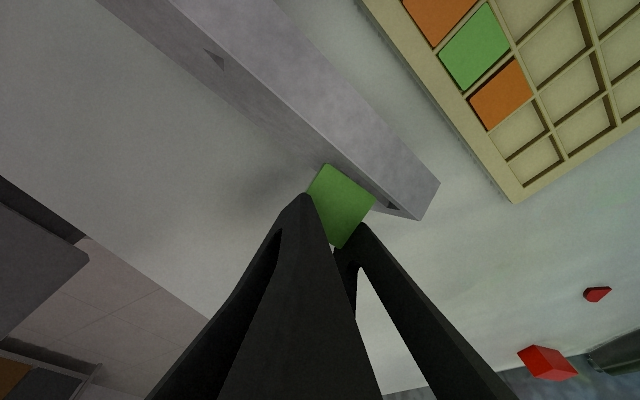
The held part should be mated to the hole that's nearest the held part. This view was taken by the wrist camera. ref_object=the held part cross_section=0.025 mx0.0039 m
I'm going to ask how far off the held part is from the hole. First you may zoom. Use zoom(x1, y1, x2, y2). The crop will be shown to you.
zoom(290, 110, 440, 260)
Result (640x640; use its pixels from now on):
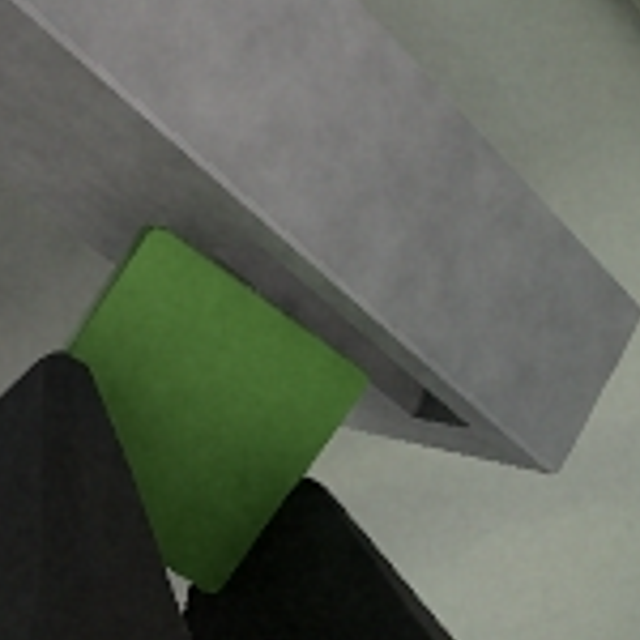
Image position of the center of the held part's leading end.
(263, 299)
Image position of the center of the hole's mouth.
(345, 341)
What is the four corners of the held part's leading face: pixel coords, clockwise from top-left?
(145, 217), (155, 220), (375, 377), (356, 368)
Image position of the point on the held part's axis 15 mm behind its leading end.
(167, 438)
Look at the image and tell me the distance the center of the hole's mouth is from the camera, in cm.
8.5 cm
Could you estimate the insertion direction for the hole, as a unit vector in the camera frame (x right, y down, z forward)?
[0.52, -0.84, 0.14]
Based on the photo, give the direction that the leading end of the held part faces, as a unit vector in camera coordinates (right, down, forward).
[0.56, -0.82, -0.08]
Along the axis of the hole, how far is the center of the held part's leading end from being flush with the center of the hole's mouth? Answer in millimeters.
1.9 mm
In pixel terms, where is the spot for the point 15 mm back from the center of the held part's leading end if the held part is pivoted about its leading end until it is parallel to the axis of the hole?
(175, 443)
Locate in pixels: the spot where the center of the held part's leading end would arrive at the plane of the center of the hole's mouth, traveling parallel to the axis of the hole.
(273, 282)
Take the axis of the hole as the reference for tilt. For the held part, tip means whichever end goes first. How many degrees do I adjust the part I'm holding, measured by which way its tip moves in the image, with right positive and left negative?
-4°
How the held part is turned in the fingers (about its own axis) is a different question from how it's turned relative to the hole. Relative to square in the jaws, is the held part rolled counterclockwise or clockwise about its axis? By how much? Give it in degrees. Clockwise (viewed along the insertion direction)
Counterclockwise, 9°
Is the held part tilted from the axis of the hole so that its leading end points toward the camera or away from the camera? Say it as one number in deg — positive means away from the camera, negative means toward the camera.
-13
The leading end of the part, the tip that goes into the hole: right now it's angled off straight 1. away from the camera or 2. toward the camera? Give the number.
2
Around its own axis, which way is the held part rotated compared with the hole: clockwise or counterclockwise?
Counterclockwise
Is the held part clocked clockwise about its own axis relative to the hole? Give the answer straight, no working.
No
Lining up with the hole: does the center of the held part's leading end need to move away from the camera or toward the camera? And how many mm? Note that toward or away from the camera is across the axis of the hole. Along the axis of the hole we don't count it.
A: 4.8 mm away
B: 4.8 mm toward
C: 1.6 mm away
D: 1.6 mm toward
A
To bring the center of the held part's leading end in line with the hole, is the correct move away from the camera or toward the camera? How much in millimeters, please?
Away, 4.8 mm
